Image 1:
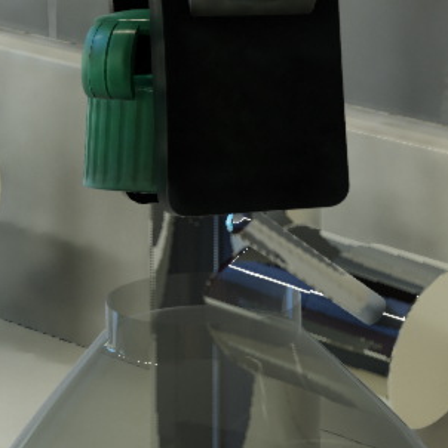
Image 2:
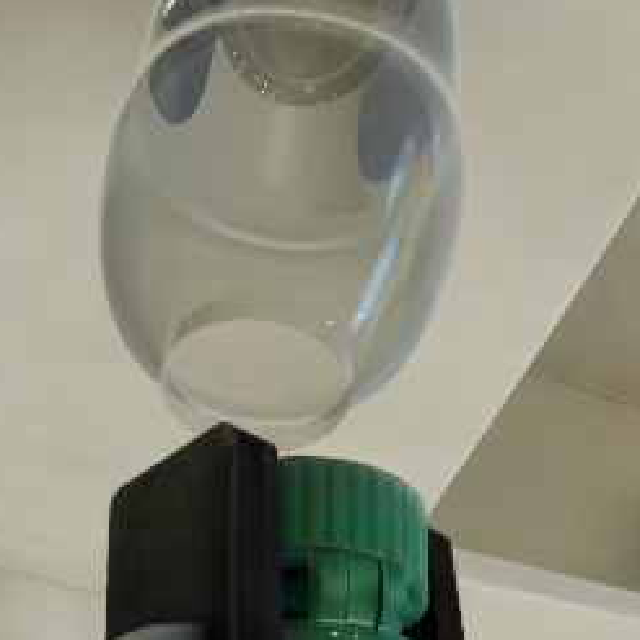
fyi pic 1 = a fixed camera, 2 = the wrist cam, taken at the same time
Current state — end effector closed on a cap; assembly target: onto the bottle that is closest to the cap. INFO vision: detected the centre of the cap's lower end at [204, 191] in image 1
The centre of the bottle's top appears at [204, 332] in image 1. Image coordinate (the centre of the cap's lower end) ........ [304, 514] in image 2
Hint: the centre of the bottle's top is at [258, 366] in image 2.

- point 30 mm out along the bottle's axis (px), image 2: [230, 564]

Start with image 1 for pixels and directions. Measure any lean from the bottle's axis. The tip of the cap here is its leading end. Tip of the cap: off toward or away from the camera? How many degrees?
Toward, 11°
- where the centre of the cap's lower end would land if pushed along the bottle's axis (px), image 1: [207, 302]

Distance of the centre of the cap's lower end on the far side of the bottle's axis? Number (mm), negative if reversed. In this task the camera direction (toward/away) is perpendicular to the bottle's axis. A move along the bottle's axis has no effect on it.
13

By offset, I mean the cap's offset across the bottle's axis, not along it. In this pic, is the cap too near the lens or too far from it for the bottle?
Too far
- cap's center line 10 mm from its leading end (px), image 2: [303, 589]
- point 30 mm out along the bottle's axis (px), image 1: [198, 85]
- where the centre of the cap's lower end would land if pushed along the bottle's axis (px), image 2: [311, 429]
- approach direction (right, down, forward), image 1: [0.02, 0.96, 0.27]
